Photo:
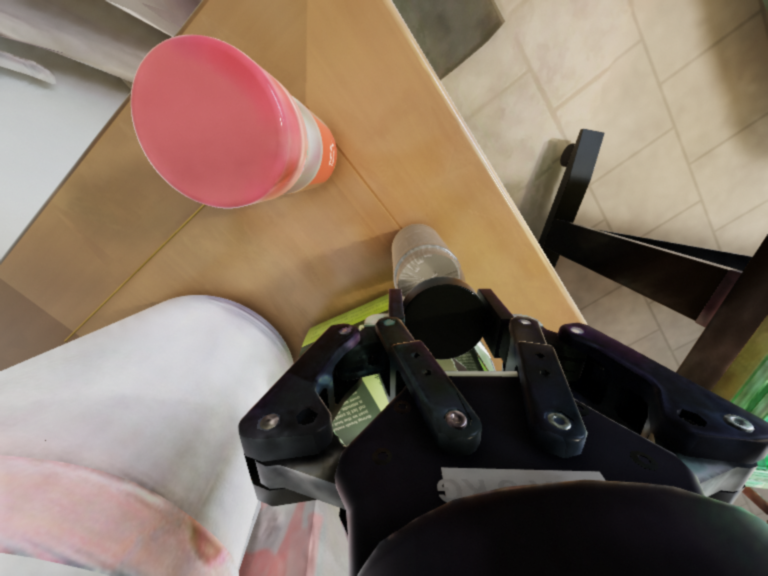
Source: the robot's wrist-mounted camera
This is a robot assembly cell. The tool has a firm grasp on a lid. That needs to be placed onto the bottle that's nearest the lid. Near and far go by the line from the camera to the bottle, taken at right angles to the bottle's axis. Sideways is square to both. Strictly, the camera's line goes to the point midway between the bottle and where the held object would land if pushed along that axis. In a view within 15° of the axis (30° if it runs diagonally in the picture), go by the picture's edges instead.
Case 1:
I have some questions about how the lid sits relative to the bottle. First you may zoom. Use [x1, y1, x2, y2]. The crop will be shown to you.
[350, 220, 510, 380]
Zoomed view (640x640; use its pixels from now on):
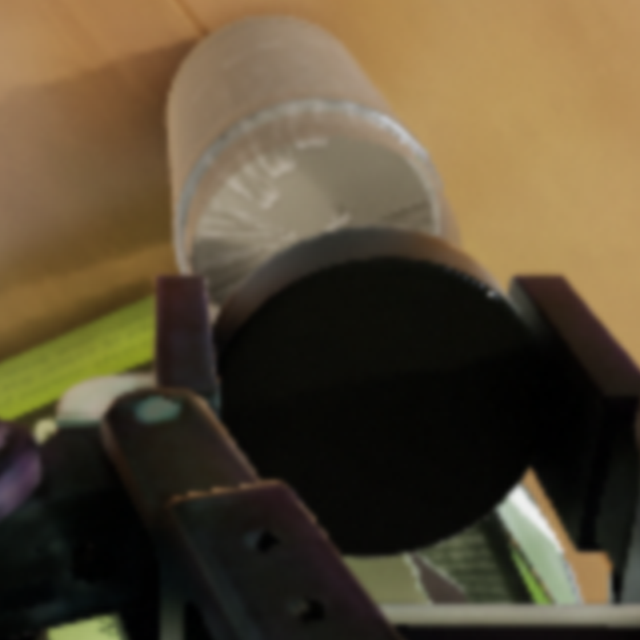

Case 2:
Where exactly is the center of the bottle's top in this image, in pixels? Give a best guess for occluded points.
(314, 240)

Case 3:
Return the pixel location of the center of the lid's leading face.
(361, 375)

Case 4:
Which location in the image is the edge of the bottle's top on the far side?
(351, 341)

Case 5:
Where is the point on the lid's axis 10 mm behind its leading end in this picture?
(374, 410)

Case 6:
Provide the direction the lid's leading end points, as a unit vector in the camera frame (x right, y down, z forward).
[0.01, -0.39, 0.92]

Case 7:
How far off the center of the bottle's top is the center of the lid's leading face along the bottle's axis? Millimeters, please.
22 mm

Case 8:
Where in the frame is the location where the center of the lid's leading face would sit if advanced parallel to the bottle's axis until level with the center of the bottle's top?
(337, 310)

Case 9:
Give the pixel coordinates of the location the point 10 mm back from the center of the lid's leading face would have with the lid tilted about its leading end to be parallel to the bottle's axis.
(374, 410)

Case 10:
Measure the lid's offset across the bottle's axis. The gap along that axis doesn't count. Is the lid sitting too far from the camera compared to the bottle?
Yes

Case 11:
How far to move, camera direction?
13 mm toward the camera.
